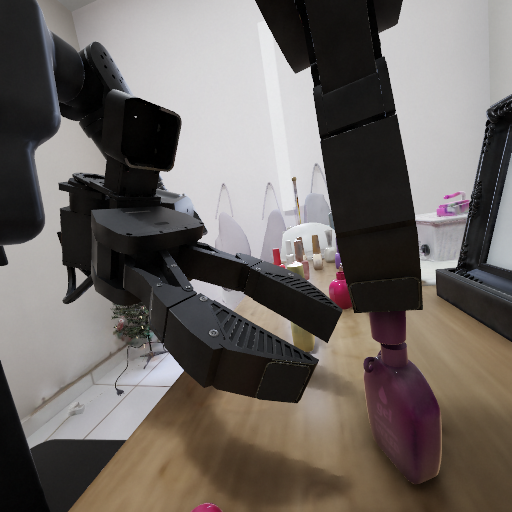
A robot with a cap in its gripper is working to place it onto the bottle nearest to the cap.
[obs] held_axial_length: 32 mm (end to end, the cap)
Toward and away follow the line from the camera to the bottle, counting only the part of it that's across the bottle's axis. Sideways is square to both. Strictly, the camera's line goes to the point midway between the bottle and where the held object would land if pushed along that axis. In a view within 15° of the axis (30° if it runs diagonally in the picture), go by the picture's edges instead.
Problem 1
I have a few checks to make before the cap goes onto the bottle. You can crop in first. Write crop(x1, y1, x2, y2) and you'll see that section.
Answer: crop(340, 280, 440, 380)
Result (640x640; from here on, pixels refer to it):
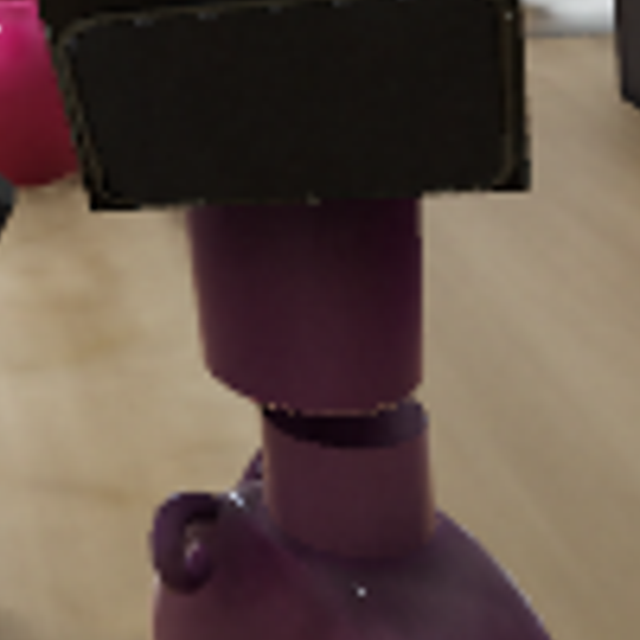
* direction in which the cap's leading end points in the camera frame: [0.14, 0.98, 0.13]
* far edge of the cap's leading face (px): (307, 326)
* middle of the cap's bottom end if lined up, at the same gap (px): (338, 373)
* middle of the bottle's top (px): (340, 409)

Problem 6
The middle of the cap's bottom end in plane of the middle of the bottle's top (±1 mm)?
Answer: no
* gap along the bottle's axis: 2.9 mm
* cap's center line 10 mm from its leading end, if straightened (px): (299, 248)
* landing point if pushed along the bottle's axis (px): (313, 405)

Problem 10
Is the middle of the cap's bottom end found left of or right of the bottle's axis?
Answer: left
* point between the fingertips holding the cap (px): (287, 137)

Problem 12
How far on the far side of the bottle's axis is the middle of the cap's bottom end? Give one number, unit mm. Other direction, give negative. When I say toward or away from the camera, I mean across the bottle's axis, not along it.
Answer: 0.3
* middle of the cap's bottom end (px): (310, 370)
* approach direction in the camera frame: [0.15, 0.98, 0.14]
